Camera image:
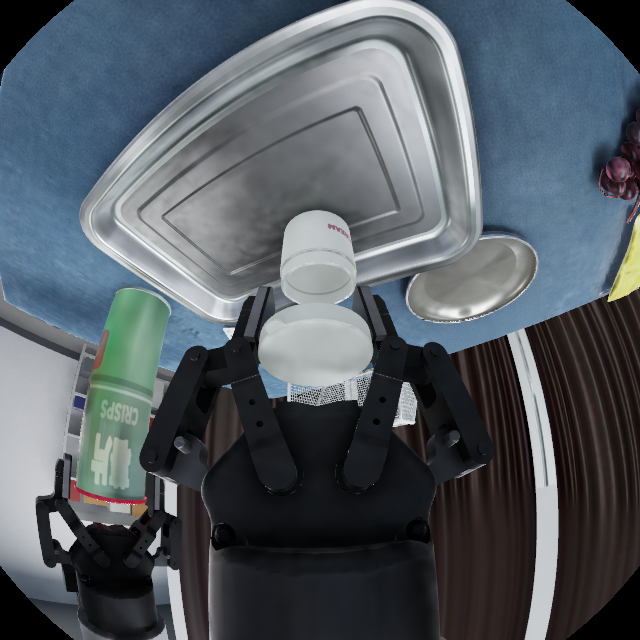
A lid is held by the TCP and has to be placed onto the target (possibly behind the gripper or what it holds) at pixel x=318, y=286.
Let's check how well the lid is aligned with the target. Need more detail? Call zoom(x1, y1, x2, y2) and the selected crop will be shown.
zoom(190, 140, 450, 400)
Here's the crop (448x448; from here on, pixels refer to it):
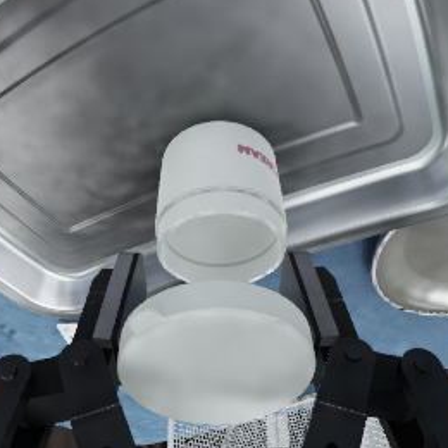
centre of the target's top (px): (221, 253)
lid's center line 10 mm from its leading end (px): (216, 377)
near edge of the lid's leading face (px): (212, 279)
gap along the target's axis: 42.7 mm
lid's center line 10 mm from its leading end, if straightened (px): (216, 381)
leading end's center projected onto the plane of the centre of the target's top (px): (213, 227)
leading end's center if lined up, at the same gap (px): (225, 366)
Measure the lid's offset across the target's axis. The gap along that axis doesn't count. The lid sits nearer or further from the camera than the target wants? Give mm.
Nearer, 14.2 mm.
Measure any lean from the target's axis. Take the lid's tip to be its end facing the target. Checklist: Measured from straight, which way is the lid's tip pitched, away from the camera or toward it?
The tip is pitched 12° away from the camera.
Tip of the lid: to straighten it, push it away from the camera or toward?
Toward
